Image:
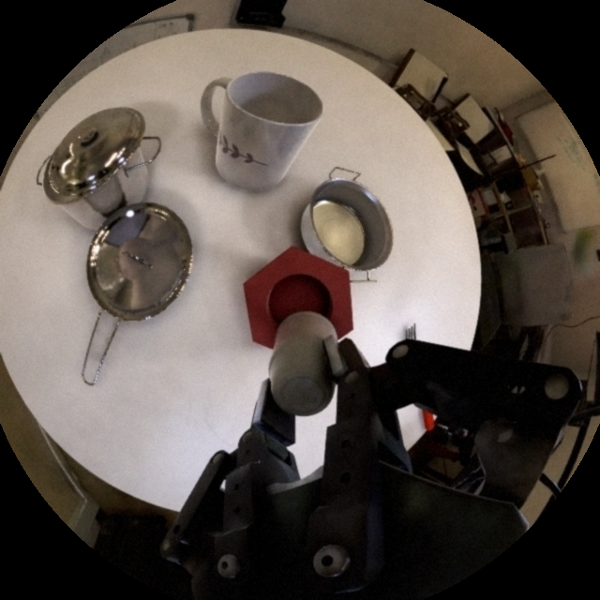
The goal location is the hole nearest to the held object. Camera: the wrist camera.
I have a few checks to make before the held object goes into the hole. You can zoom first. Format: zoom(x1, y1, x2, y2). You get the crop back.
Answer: zoom(200, 230, 390, 420)
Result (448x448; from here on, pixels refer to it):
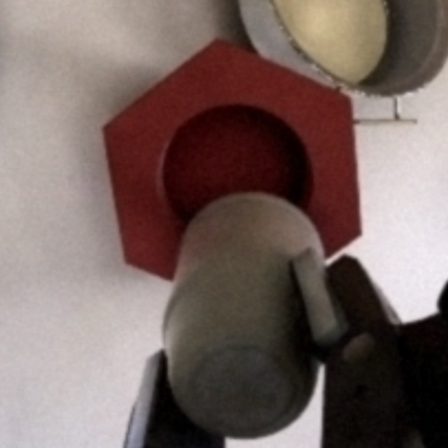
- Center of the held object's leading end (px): (251, 261)
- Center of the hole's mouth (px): (235, 183)
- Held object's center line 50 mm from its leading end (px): (245, 337)
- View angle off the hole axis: 12 deg
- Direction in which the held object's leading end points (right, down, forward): [0.05, -0.16, 0.99]
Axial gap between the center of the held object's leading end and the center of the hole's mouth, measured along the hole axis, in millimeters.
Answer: Unclear from nearly end-on: about 0 to 14 mm. A side view would help.
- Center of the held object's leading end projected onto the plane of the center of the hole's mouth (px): (250, 255)
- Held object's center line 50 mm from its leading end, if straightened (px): (260, 340)
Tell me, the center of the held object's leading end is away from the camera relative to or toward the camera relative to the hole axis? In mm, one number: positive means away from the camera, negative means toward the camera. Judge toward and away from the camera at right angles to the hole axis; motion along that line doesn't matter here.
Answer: 24.1
